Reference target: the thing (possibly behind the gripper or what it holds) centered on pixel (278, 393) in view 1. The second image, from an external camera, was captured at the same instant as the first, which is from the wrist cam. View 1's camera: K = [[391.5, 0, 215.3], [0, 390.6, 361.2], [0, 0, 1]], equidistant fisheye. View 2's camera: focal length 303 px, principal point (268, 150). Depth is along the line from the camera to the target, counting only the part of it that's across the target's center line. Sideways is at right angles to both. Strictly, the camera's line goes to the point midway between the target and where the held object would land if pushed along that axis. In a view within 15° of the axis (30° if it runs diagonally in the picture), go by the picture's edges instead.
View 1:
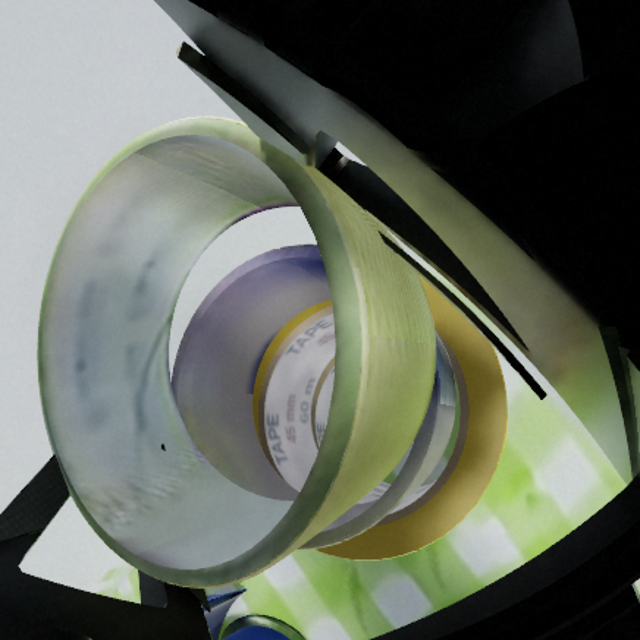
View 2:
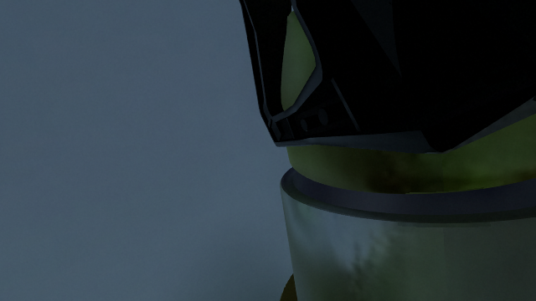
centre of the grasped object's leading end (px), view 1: (269, 353)
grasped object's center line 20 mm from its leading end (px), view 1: (215, 352)
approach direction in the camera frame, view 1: [0.64, 0.13, 0.75]
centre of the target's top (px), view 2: (416, 163)
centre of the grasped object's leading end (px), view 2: (413, 135)
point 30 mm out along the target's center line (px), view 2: (408, 63)
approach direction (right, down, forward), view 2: [0.16, 0.97, 0.17]
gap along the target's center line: 7.1 mm
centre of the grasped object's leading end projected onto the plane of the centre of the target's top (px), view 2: (414, 156)
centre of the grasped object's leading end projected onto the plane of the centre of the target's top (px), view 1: (283, 357)
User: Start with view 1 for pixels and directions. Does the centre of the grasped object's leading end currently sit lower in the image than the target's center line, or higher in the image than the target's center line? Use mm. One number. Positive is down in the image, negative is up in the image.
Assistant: -9.8
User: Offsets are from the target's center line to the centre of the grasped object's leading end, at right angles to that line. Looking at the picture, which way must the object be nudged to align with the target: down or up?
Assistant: Down
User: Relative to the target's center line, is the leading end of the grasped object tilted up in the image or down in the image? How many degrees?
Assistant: 8 degrees up
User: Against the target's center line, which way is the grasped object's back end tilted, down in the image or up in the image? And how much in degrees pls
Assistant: 8 degrees down
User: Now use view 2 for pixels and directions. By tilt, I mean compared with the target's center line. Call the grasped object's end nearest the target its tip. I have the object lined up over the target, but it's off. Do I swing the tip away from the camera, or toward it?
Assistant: Toward the camera.
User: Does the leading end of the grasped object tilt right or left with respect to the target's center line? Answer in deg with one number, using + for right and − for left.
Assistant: 1
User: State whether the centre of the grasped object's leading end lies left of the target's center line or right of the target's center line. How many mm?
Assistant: 0.2 mm left
